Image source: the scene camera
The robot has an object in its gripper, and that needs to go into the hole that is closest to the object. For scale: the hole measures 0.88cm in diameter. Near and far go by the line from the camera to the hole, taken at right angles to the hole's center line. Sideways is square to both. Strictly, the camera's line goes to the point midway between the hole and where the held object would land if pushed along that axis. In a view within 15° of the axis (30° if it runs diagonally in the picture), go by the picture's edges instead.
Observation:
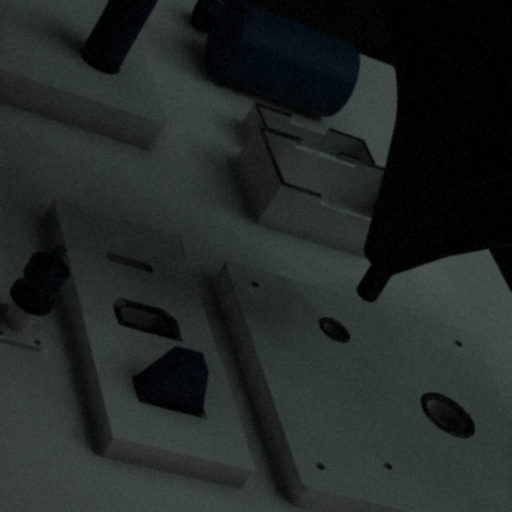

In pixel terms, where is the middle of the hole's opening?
(334,329)
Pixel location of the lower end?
(366,294)
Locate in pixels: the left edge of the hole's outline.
(323,322)
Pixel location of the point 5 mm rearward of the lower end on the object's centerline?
(372,284)
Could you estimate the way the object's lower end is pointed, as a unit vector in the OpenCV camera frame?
[-0.39, 0.69, 0.61]
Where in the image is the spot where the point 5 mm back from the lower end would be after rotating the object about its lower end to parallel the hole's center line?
(373,283)
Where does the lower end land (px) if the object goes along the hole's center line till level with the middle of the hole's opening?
(337,336)
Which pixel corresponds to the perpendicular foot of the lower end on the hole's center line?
(363,287)
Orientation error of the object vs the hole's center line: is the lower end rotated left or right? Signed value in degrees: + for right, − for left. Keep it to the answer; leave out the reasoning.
2
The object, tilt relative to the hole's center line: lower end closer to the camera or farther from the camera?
farther
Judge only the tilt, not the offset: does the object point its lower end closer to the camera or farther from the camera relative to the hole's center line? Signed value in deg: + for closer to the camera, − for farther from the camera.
-10
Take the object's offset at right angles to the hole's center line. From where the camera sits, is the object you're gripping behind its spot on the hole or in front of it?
In front
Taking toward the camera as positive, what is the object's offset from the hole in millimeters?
2.8 mm
